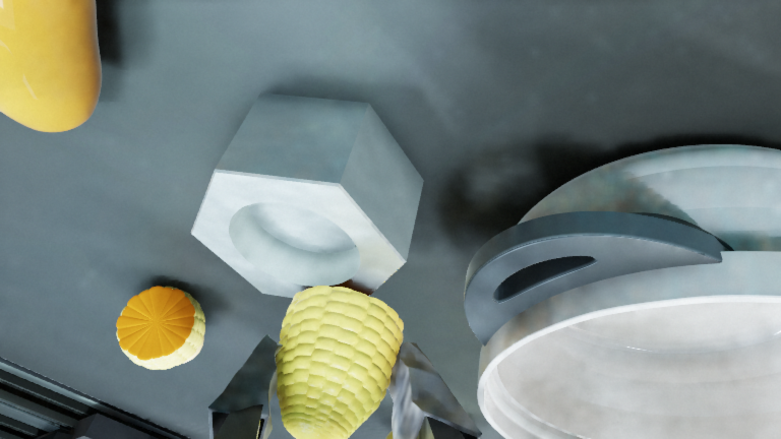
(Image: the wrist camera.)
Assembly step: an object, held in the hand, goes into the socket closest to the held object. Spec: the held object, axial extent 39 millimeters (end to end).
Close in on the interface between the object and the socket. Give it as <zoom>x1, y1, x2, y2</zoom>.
<zoom>140, 49, 530, 439</zoom>
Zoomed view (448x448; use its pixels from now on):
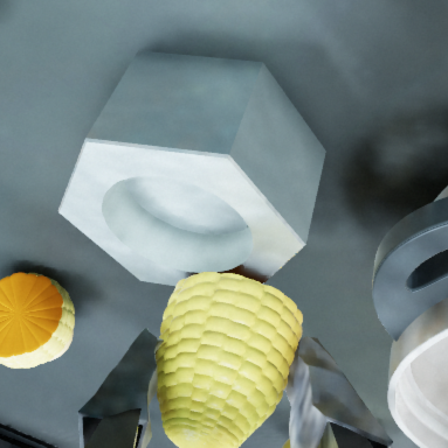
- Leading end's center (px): (238, 308)
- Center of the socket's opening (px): (177, 229)
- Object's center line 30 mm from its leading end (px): (208, 414)
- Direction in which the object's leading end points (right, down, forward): [0.19, -0.75, 0.64]
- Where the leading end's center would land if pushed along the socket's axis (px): (241, 296)
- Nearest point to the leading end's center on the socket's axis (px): (172, 241)

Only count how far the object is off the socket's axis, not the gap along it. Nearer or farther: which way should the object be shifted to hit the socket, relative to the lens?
Nearer

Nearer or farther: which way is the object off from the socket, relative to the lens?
Farther

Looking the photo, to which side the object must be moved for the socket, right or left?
Left

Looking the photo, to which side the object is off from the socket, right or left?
Right

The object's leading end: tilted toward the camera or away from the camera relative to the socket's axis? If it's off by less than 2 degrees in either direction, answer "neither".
neither
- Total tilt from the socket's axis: 0.5 degrees
